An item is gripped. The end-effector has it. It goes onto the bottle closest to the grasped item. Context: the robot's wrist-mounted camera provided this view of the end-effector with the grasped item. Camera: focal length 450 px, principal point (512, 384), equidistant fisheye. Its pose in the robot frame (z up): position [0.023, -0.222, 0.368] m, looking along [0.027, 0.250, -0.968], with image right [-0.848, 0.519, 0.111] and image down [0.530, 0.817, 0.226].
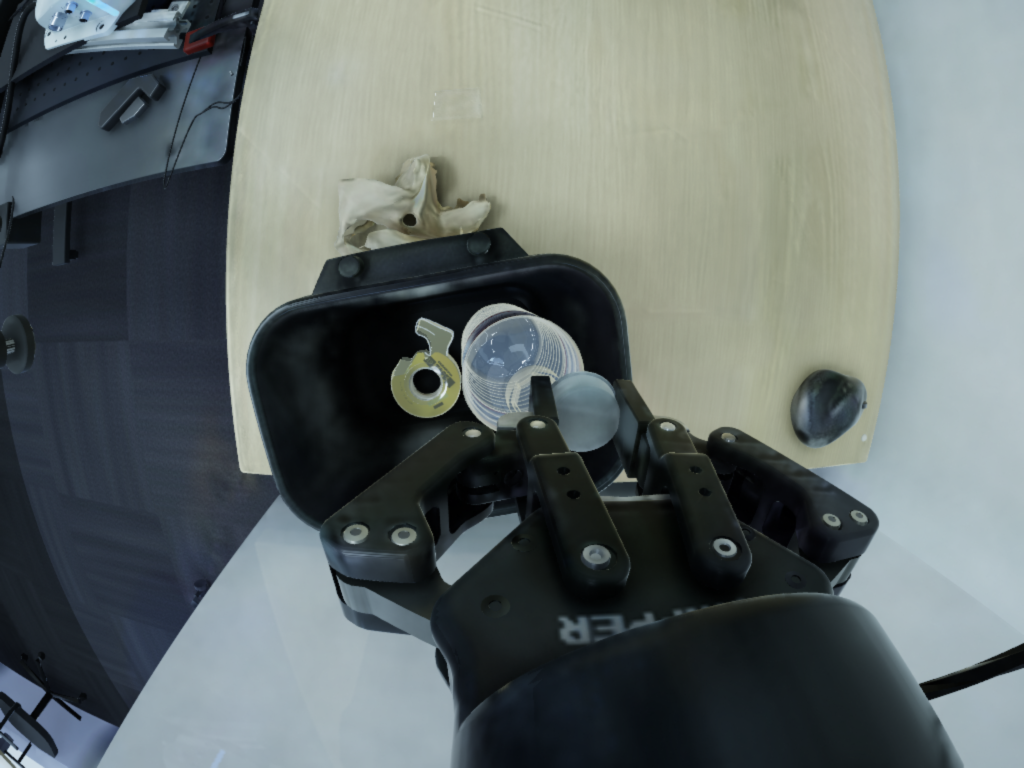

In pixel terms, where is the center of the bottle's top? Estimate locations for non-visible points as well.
(539, 402)

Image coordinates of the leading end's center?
(580, 406)

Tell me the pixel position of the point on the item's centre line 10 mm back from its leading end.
(583, 418)

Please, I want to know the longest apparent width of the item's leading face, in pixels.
76 px

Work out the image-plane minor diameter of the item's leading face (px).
67 px

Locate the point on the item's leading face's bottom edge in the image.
(577, 439)

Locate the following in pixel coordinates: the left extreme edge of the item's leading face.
(542, 405)

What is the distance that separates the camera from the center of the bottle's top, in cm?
18.6 cm

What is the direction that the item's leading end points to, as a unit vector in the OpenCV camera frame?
[0.00, -0.39, 0.92]

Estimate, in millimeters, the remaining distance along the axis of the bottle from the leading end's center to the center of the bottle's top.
15.9 mm

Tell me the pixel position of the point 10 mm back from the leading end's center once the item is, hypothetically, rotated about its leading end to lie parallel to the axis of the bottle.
(587, 413)

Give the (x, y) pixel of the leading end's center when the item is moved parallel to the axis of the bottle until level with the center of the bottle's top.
(570, 396)

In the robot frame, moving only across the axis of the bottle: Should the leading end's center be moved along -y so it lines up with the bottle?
Yes

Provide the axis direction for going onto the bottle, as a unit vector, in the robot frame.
[0.00, 0.00, -1.00]

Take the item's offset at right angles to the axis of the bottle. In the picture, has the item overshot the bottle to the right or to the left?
It has overshot to the right.

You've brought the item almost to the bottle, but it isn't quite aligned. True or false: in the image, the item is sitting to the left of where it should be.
False

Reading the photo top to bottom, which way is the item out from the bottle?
Toward the top

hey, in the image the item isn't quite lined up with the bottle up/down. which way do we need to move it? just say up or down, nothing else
down

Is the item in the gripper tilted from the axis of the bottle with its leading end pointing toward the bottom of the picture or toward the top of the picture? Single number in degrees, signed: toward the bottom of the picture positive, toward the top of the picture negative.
-10

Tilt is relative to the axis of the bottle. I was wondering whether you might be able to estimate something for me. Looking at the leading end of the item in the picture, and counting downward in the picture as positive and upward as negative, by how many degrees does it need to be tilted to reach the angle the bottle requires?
+10°

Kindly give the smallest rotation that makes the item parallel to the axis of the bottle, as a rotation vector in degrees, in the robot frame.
[5, -10, 0]

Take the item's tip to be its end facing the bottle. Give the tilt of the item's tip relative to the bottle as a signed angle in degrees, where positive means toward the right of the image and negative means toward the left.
+6°

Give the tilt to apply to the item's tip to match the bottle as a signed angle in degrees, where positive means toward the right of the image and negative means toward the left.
-6°
